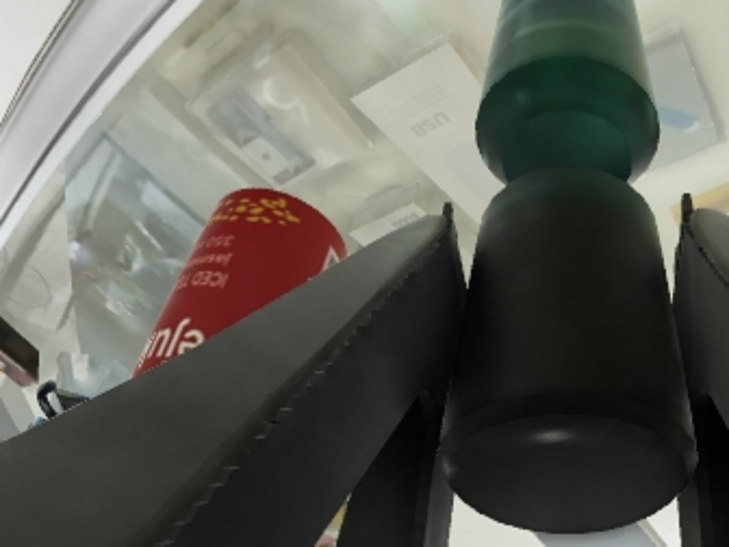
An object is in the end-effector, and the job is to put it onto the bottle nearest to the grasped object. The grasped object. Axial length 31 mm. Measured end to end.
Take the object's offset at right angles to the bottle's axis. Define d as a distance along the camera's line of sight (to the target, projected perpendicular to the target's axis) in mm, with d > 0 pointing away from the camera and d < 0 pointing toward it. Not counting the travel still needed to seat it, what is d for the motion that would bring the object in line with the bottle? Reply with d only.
4.9
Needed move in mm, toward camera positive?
-4.9 mm
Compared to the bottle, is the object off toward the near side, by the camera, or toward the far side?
Toward the near side, 4.9 mm.
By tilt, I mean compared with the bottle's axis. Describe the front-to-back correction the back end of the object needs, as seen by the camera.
Leaning away from the camera
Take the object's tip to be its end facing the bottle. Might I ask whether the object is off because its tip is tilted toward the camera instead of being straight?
No
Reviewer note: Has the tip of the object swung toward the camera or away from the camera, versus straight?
The tip has swung 8.9° away from the camera.
